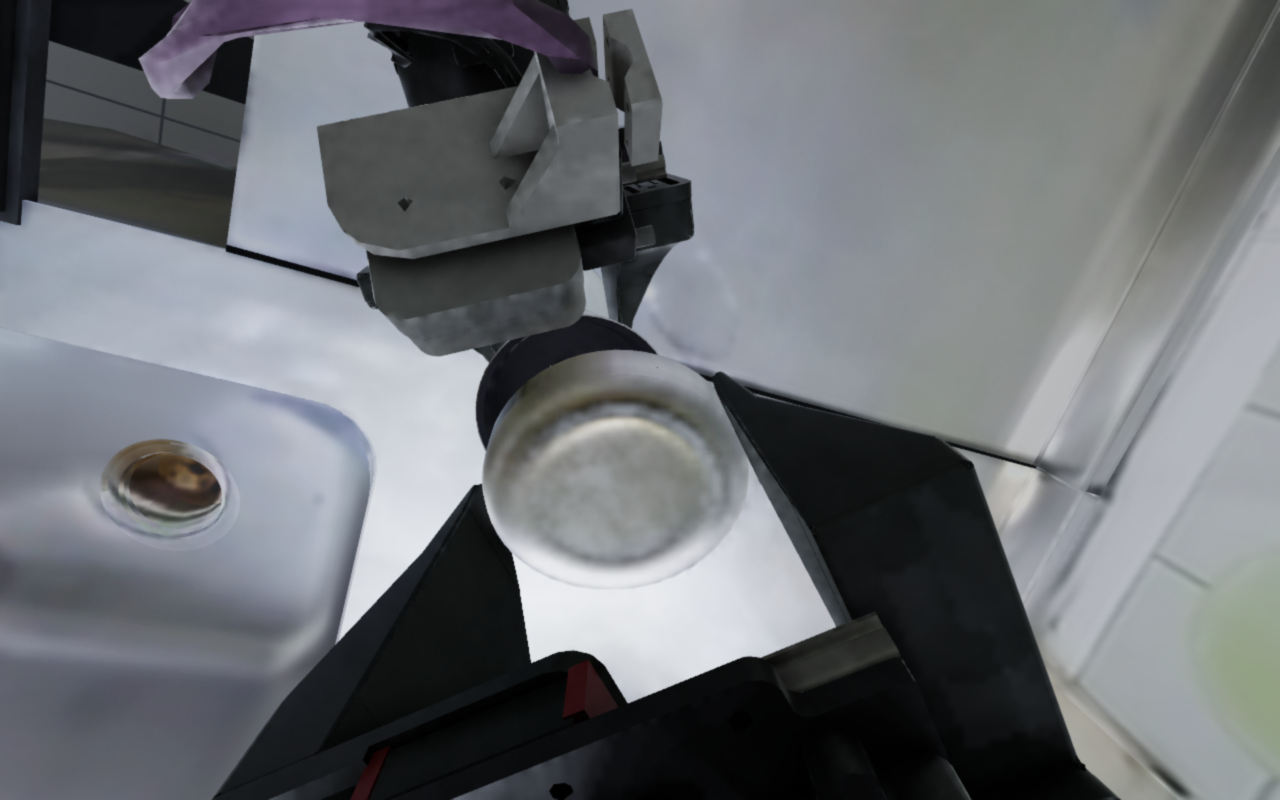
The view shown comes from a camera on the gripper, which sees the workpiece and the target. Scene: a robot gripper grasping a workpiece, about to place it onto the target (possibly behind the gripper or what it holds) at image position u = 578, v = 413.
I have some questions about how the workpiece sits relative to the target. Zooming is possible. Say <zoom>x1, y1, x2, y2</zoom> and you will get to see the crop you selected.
<zoom>300, 260, 760, 720</zoom>
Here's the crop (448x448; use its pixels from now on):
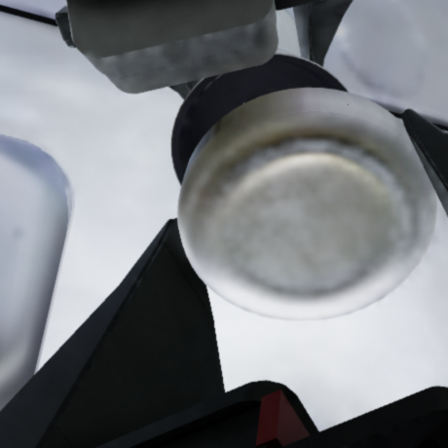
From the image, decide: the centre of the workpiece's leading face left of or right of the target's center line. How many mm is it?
6.4 mm right
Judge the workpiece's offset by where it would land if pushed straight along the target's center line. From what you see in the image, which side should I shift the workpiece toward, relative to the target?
The left
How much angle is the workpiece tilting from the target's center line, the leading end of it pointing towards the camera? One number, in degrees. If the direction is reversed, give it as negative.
8
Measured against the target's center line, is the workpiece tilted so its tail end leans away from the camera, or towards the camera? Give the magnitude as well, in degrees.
8° away
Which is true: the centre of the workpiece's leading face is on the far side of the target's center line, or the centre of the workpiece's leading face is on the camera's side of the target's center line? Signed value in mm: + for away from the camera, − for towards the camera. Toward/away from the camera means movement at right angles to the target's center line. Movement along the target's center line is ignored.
2.9
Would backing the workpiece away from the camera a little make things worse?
Yes
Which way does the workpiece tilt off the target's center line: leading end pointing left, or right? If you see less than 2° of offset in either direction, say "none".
Right
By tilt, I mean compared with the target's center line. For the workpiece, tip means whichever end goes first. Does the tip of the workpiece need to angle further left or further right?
Further left
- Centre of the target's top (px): (270, 149)
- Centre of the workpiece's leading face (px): (307, 200)
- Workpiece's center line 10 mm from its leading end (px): (310, 223)
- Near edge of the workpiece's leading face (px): (277, 91)
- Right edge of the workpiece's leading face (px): (428, 174)
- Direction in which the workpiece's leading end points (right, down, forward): [-0.09, -0.47, 0.88]
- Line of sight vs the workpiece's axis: 34°
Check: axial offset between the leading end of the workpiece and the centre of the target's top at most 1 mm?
No
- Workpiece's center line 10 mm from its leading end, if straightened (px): (313, 217)
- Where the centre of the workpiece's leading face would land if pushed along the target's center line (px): (292, 152)
